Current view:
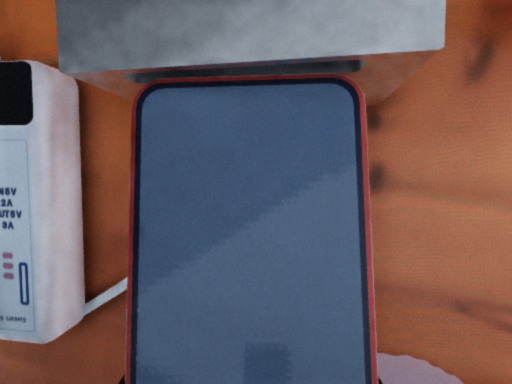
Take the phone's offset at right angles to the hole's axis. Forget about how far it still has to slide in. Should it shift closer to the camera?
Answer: Yes
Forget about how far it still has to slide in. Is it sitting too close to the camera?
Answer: No
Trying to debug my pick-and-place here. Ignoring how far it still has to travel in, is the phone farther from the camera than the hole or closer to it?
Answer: Farther
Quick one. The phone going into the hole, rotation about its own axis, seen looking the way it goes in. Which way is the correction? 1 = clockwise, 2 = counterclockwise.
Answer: 2
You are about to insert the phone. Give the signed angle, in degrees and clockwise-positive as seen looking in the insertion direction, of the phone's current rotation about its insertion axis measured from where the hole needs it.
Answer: +7°
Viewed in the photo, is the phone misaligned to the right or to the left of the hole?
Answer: Right
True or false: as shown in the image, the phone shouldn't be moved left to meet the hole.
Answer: False
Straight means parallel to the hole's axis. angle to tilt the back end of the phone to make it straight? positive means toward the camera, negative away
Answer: -9°
